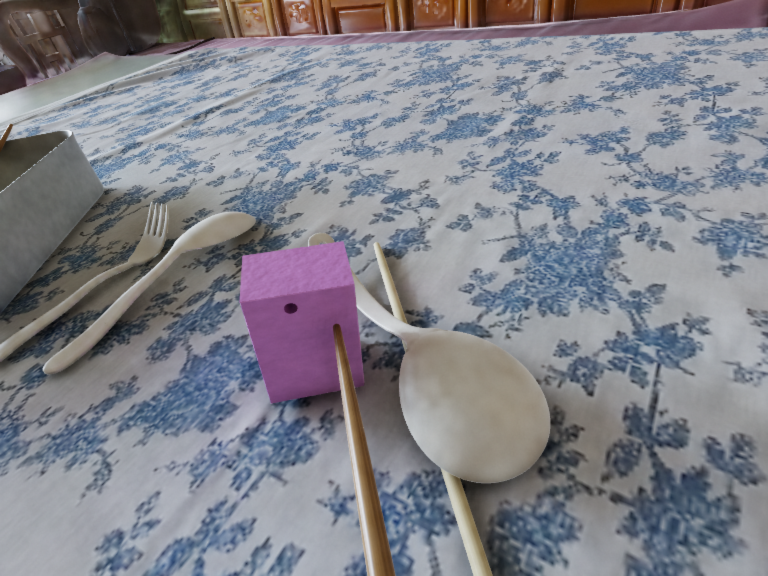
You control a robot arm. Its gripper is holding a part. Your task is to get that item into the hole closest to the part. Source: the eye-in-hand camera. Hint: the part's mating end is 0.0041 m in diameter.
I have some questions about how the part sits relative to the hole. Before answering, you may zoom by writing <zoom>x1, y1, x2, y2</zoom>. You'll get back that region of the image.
<zoom>250, 270, 390, 410</zoom>
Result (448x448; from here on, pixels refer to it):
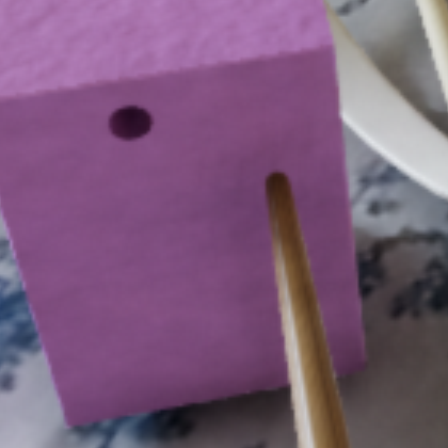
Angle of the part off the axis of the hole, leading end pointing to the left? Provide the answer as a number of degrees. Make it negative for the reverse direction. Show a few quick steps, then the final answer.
Leading end at (276, 179)
30 mm back along its center line: (306, 341)
If it were straight, that would be at (311, 366)
The difference has a component of 3.3 px to the left
At about 9.51 px/mm, that's 3.3 / 9.51 = 0.3 mm
Its back end leans asin(0.3 / 30) = 1° that way, so its leading end points to the right
Answer: -1
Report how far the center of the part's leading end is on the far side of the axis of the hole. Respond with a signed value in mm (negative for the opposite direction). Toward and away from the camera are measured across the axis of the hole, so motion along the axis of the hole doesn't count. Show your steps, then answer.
Leading end at (276, 179), hole at (130, 123)
Gap along the axis ≈ 3.1 mm
Pushed straight in, it lands at (273, 162)
Its miss has a component of 58.4 px further from the camera
Scale that way ≈ 6.27 px/mm
Offset = 58.4 / 6.27 = 9.3 mm
Answer: 9.3
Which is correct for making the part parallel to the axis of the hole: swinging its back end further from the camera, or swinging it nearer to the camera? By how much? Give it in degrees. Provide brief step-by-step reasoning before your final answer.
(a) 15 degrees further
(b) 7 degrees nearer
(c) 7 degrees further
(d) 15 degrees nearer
Leading end at (276, 179)
30 mm back along its center line: (306, 341)
If it were straight, that would be at (311, 366)
The difference has a component of 24.1 px nearer to the camera
At about 6.3 px/mm, that's 24.1 / 6.3 = 3.8 mm
Its back end leans asin(3.8 / 30) = 7° that way, so its leading end points further from the camera
Answer: c
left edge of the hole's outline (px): (108, 126)
